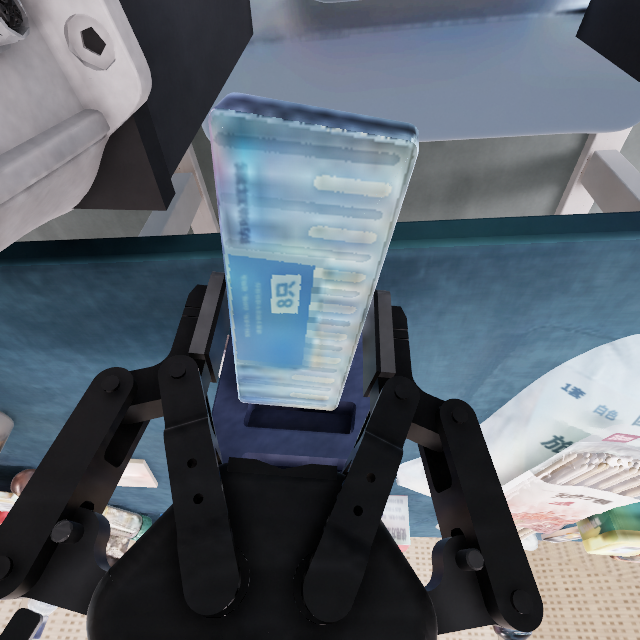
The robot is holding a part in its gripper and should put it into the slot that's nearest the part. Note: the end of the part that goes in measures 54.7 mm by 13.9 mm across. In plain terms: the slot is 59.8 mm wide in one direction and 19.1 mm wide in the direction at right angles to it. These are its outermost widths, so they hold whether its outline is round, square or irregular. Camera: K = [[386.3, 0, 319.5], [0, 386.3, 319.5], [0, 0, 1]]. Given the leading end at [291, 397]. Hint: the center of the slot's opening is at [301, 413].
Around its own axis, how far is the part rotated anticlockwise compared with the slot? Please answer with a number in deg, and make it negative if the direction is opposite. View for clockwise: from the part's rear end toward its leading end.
0
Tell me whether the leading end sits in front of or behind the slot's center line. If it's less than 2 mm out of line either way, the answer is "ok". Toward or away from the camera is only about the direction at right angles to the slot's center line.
behind
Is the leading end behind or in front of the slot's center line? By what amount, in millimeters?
9 mm behind
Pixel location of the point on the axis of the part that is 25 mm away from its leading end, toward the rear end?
[293, 372]
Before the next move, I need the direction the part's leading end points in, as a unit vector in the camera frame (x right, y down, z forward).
[-0.11, 0.65, 0.75]
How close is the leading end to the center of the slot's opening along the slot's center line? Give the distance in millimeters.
1 mm
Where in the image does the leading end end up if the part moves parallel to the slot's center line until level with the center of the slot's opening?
[290, 398]
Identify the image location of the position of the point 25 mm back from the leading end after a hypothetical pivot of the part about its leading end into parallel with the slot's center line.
[293, 372]
